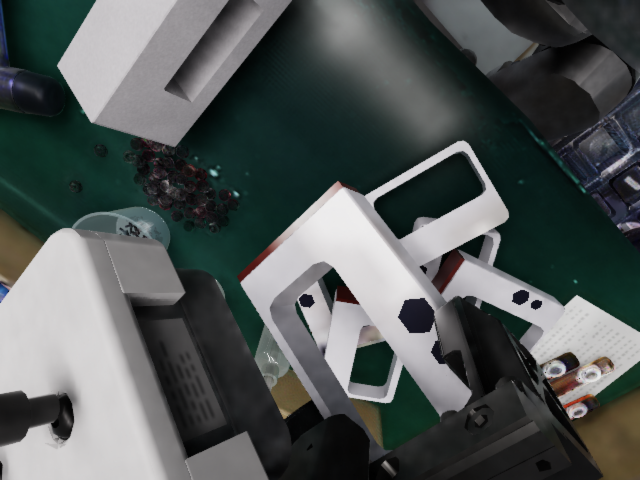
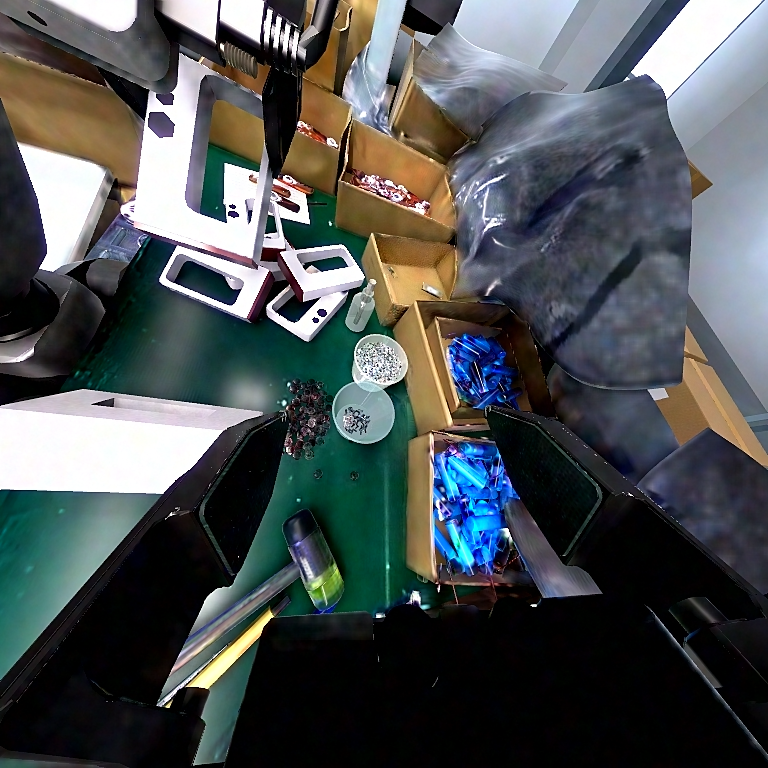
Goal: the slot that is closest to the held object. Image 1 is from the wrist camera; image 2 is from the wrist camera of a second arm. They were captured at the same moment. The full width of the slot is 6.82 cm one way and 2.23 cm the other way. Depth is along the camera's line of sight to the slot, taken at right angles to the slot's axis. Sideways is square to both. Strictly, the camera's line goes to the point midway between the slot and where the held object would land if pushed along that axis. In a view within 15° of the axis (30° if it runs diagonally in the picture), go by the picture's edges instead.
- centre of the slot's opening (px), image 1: [213, 50]
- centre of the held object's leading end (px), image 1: [295, 233]
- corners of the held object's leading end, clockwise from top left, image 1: [236, 276], [338, 180], [356, 188], [261, 275]
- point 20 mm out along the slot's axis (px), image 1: [231, 73]
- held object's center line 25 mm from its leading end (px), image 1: [325, 277]
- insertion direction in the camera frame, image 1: [-0.58, -0.77, 0.28]
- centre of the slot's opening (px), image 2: [160, 407]
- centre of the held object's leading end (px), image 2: [202, 251]
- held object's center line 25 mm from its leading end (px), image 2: [207, 212]
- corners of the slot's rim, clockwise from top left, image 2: [89, 404], [114, 397], [216, 410], [205, 417]
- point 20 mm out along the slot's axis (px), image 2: [163, 382]
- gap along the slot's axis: 118.6 mm
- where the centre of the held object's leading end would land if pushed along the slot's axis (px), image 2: [180, 416]
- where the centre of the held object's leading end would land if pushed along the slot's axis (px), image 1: [173, 65]

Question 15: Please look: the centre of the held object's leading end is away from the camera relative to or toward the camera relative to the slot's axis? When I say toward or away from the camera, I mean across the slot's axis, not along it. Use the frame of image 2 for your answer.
toward

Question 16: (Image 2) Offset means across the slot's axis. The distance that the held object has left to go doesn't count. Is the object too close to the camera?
Yes.

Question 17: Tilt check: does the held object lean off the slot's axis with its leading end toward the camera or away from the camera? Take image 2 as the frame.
away

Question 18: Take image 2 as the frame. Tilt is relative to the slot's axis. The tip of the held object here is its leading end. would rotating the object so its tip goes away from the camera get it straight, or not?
no

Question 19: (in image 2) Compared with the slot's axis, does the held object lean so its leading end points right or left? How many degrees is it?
0°

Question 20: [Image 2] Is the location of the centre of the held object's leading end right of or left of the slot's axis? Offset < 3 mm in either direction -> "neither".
right

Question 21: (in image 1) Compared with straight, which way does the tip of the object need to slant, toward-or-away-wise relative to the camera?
Toward the camera
